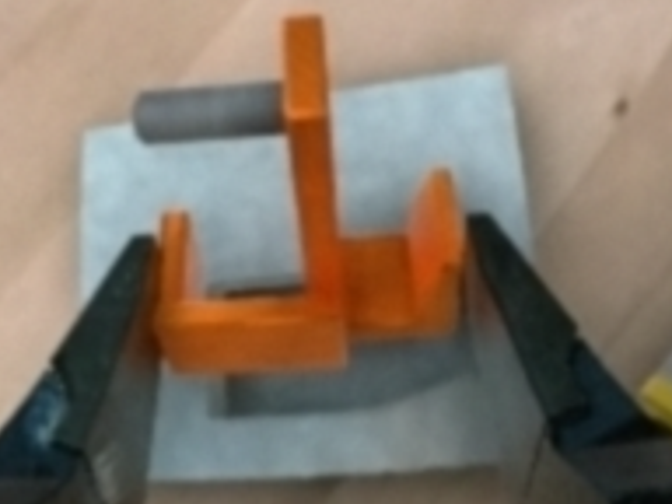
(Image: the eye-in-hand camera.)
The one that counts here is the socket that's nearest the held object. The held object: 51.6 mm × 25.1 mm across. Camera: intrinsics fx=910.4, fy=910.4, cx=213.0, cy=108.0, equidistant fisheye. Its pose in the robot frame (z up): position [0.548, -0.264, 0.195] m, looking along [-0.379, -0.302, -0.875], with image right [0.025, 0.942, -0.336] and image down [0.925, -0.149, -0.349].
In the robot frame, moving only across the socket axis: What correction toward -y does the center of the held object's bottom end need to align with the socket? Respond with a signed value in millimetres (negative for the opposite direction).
-2.9
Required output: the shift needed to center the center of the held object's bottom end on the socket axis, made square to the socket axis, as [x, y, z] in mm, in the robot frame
[4.6, 2.9, 0.0]
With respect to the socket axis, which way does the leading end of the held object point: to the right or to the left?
Left
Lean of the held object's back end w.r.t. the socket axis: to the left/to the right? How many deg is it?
Right, 10°
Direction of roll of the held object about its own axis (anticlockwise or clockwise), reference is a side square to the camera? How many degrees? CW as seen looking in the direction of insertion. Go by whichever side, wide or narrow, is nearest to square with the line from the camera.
Clockwise, 4°
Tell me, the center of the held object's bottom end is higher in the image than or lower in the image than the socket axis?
Higher
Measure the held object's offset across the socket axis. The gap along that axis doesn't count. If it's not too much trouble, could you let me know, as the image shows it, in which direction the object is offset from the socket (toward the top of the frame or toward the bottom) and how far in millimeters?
Toward the top of the frame, 4.5 mm
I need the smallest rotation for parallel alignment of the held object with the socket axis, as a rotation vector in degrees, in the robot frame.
[11, 22, 0]
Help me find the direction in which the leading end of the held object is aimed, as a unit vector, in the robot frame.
[0.37, -0.18, -0.91]
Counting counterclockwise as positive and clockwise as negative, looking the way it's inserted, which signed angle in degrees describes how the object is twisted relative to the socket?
2°
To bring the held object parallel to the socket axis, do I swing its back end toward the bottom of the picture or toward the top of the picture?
Down
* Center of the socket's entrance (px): [339, 339]
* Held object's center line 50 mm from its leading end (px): [290, 129]
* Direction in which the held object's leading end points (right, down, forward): [0.14, 0.69, 0.71]
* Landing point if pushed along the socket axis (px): [324, 317]
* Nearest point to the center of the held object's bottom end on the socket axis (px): [328, 333]
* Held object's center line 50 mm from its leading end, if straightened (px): [224, 256]
